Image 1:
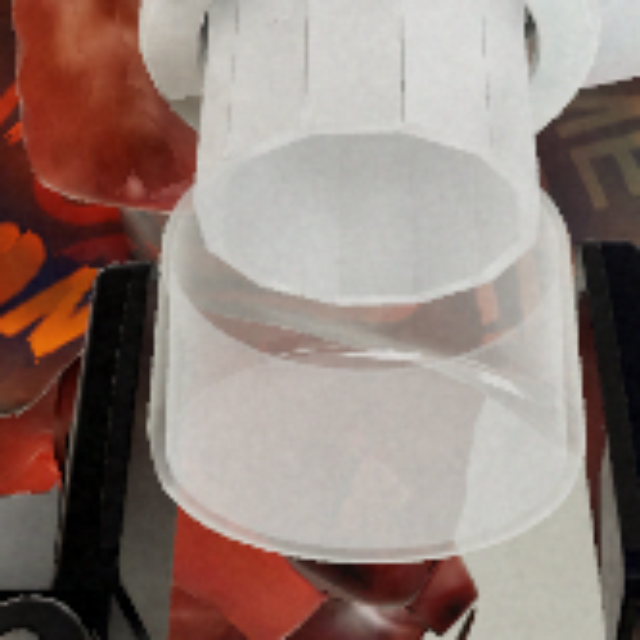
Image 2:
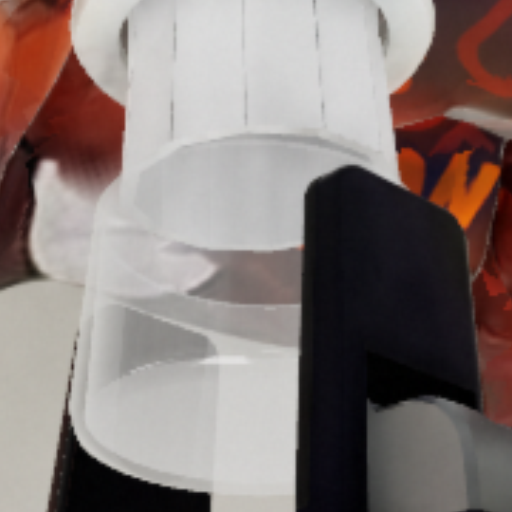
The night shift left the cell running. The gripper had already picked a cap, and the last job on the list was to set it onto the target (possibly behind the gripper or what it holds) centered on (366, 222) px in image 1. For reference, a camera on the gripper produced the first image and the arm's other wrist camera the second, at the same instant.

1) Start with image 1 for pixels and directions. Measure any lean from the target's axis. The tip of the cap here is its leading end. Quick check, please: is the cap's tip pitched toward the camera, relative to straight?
No
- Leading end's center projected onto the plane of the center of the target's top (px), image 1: (362, 224)
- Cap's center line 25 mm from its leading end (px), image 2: (253, 427)
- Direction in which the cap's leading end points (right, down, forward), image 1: [0.06, -0.72, 0.69]

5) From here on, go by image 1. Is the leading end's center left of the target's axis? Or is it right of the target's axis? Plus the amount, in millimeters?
Left, 0.4 mm
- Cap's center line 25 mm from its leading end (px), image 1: (365, 461)
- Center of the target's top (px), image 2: (260, 194)

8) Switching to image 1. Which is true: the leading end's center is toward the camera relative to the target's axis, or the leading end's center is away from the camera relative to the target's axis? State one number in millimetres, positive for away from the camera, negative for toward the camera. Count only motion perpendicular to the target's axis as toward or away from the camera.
0.3
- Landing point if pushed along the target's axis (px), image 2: (259, 196)
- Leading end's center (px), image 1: (362, 262)
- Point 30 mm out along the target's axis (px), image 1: (366, 470)
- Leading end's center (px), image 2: (260, 231)
